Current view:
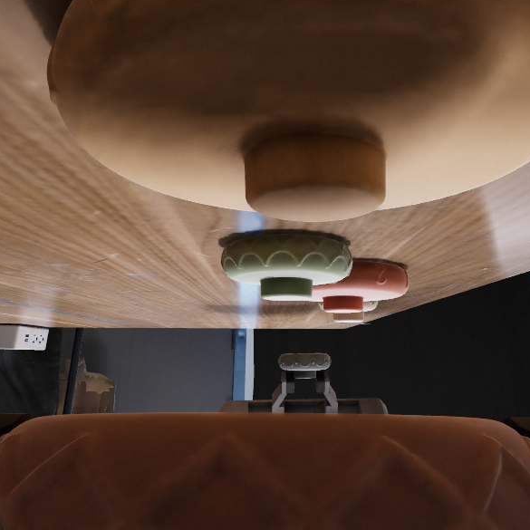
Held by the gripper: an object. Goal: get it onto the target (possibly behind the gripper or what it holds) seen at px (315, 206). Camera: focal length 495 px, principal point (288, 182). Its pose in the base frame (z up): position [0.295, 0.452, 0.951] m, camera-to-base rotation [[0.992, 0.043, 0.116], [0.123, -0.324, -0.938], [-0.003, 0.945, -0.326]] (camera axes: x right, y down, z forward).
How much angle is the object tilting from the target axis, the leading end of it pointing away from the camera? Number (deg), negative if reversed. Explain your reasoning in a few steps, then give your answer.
Leading end at (269, 420)
10 mm back along its center line: (267, 496)
If it were straight, that would be at (268, 494)
The difference has a component of 2.6 px toward the camera
At about 1.88 px/mm, that's 2.6 / 1.88 = 1.4 mm
Its back end leans asin(1.4 / 10) = 8° that way, so its leading end points away from the camera
Final answer: 8

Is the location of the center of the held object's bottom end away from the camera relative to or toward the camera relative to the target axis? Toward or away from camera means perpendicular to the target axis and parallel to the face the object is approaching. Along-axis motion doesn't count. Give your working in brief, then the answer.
Leading end at (269, 420), target at (315, 206)
Gap along the axis ≈ 35.4 mm
Pushed straight on, it lands at (272, 200)
Its miss has a component of 5.5 px toward the camera
Scale that way ≈ 1.57 px/mm
Offset = 5.5 / 1.57 = 3.5 mm
Final answer: Toward

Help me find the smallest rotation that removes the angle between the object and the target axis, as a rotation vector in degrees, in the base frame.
[8, 1, 0]

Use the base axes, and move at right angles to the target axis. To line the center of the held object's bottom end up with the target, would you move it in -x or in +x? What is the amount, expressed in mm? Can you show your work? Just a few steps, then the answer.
Move right ≈ 7.7 mm, along [0.99, 0.14, 0.00]
Move away from the camera ≈ 3.5 mm, along [0.14, -0.99, 0.00]
x: 7.7 × 0.99 + 3.5 × 0.14 = 8.1 mm
Final answer: 8.1 mm +x

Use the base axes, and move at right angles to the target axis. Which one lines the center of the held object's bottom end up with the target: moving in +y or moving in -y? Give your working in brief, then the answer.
Move right ≈ 7.7 mm, along [0.99, 0.14, 0.00]
Move away from the camera ≈ 3.5 mm, along [0.14, -0.99, 0.00]
y: 7.7 × 0.14 + 3.5 × -0.99 = -2.4 mm
Final answer: -y

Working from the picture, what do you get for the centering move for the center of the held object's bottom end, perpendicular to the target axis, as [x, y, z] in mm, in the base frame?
[8.1, -2.4, 0.0]

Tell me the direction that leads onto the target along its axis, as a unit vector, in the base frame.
[0.00, 0.00, -1.00]
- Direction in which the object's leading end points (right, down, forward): [0.01, -0.89, 0.45]
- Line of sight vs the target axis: 74°
